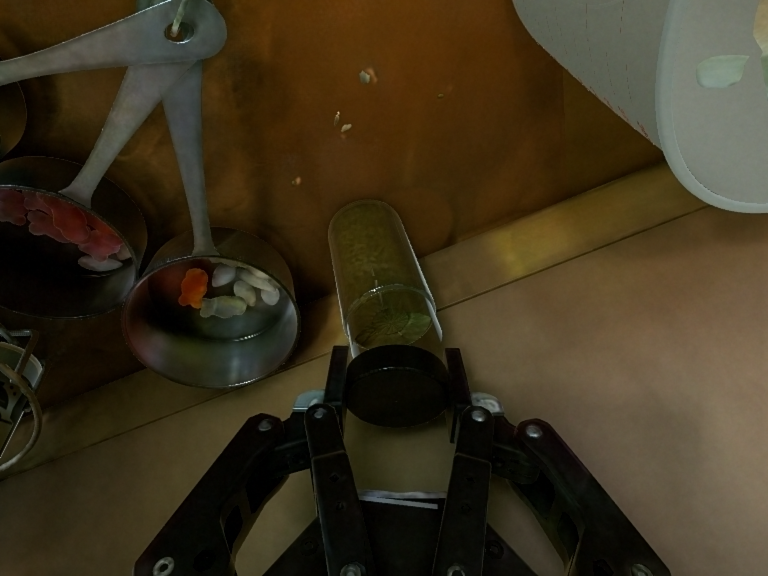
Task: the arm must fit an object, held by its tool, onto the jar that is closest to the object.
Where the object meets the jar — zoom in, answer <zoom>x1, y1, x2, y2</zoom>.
<zoom>280, 240, 500, 460</zoom>
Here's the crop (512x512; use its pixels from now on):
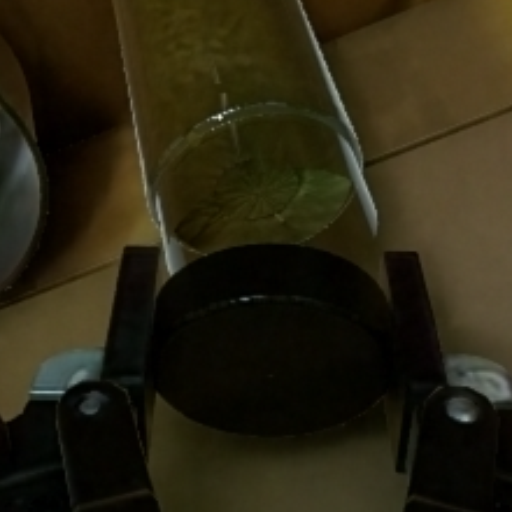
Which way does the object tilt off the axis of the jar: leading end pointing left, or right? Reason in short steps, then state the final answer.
Leading end at (270, 318)
10 mm back along its center line: (271, 363)
If it were straight, that would be at (282, 363)
The difference has a component of 11.0 px left
At about 5.47 px/mm, that's 11.0 / 5.47 = 2.0 mm
Its rear end leans asin(2.0 / 10) = 12° that way, so its leading end points right
Answer: Right
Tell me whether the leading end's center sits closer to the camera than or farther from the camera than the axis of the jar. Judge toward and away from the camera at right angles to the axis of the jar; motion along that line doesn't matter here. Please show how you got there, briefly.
Leading end at (270, 318), jar at (259, 194)
Gap along the axis ≈ 19.1 mm
Pushed straight on, it lands at (250, 242)
Its miss has a component of 44.1 px farther from the camera
Scale that way ≈ 3.25 px/mm
Offset = 44.1 / 3.25 = 13.6 mm
Answer: Farther
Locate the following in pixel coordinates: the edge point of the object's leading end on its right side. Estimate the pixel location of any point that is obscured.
(388, 306)
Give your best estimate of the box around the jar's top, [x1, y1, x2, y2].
[164, 124, 351, 256]
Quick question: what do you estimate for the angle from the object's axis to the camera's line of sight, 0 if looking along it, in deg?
54°
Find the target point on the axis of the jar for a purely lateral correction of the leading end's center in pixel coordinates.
(280, 270)
